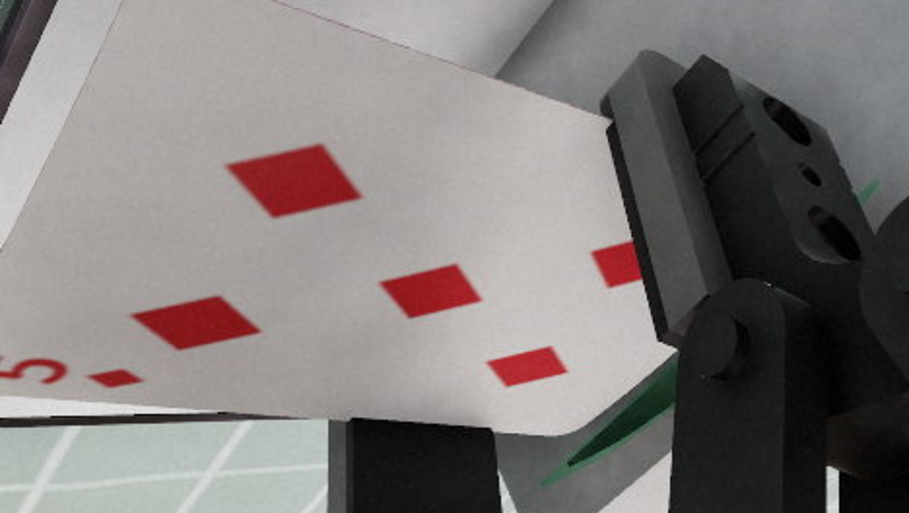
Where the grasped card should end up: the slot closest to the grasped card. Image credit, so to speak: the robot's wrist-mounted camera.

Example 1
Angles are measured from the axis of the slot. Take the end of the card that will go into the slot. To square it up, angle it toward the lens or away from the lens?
Away from the lens
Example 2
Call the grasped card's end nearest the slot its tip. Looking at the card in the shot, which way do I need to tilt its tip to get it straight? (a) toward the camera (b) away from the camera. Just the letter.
b
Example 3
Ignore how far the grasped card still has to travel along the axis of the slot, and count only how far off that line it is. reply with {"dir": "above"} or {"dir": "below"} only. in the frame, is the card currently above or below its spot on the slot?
{"dir": "above"}
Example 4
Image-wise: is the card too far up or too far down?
Too far up
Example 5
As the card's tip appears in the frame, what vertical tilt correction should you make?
Tip tilted up
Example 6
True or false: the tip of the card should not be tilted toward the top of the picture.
False
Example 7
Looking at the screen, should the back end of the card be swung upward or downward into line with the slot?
downward
